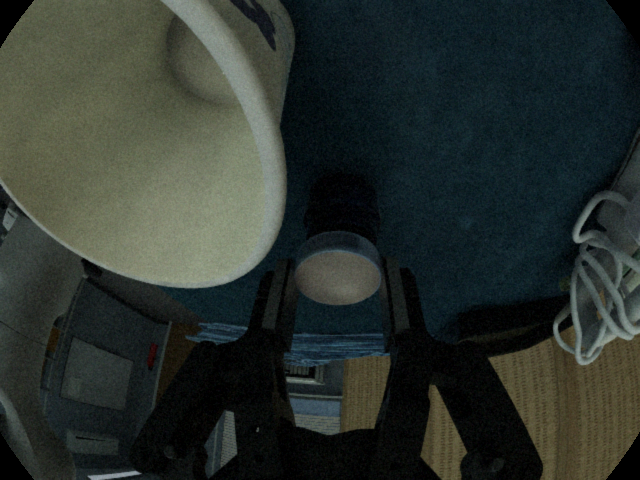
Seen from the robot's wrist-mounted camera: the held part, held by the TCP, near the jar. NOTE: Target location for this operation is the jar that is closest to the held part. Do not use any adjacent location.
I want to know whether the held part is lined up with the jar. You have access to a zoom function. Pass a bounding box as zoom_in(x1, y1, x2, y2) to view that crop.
zoom_in(250, 170, 390, 310)
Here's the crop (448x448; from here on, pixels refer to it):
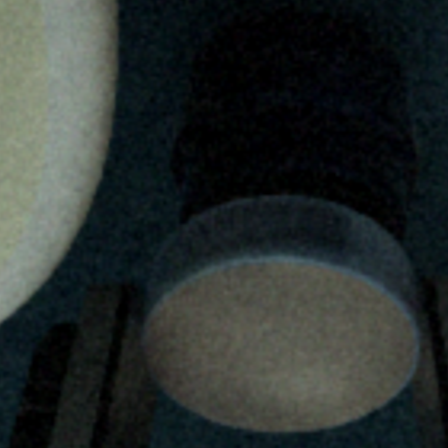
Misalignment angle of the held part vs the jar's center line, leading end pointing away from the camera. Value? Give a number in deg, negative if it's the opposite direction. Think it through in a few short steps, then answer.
If it were straight, the held part would be seen about 60° from end-on
It's seen about 48° from end-on
Its back end leans 60 - 48 = 12° toward the camera, so its leading end points away from the camera
So: 12
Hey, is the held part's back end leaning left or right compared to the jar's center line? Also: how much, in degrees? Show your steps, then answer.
Leading end at (281, 295)
10 mm back along its center line: (280, 346)
If it were straight, that would be at (279, 354)
The difference has a component of 0.9 px right
At about 6.96 px/mm, that's 0.9 / 6.96 = 0.1 mm
Its back end leans asin(0.1 / 10) = 1° that way, so its leading end points left
So: 1° right
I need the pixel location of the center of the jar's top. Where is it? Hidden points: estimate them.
(293, 232)
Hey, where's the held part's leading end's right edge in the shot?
(413, 296)
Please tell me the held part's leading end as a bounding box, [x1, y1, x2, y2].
[149, 194, 413, 374]
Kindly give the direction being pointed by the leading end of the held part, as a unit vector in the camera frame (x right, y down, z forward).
[0.06, -0.68, 0.73]
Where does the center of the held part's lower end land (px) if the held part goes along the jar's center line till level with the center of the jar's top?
(283, 232)
